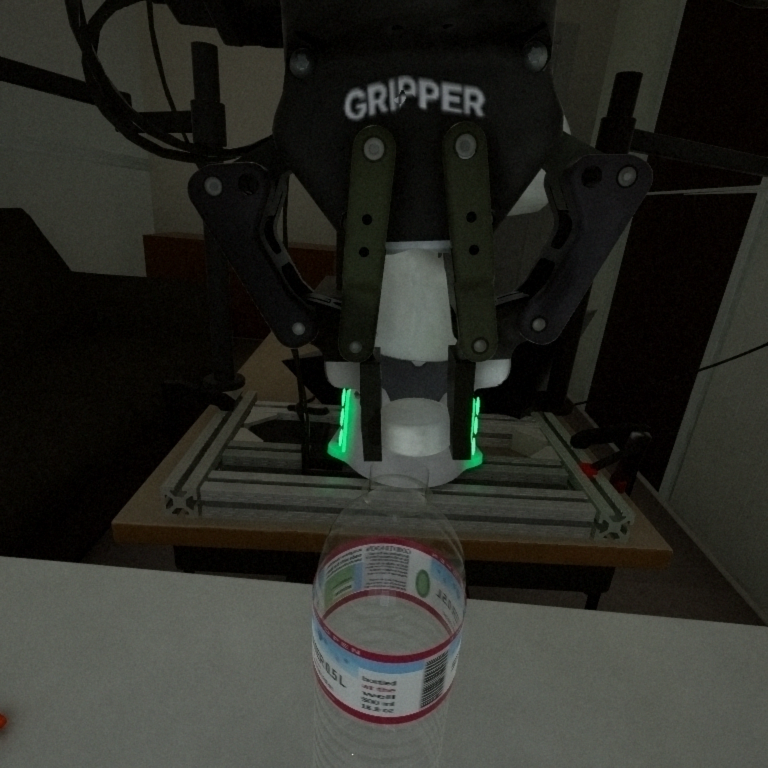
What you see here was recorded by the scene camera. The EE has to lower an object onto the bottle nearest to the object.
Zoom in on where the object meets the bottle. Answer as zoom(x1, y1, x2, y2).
zoom(350, 360, 510, 520)
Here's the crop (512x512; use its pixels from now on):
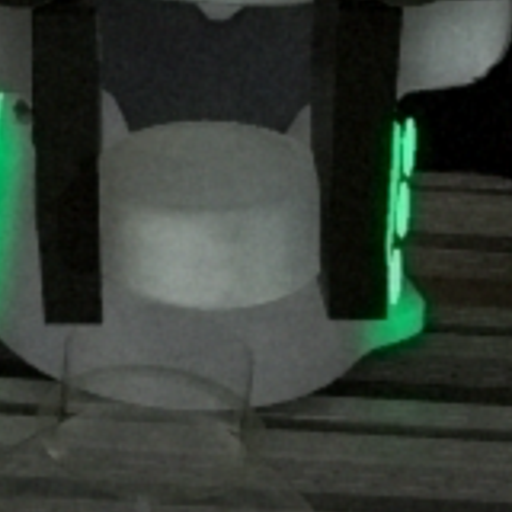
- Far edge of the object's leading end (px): (211, 198)
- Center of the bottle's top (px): (159, 352)
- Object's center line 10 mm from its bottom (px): (207, 175)
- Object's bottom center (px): (207, 250)
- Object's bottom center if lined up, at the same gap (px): (167, 277)
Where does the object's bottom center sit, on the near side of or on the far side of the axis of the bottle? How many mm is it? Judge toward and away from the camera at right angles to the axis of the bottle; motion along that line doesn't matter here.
Far side, 7.8 mm
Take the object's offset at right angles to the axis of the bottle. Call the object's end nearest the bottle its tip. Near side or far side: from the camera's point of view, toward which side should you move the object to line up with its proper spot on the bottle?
Near side
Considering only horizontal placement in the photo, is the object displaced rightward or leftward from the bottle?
It's displaced rightward.
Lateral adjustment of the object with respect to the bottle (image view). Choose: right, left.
Left
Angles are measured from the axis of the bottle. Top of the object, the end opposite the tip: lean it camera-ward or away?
Away
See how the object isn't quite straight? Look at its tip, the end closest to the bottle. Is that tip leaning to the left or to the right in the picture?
Right
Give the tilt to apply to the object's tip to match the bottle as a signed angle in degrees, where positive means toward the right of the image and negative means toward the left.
-5°
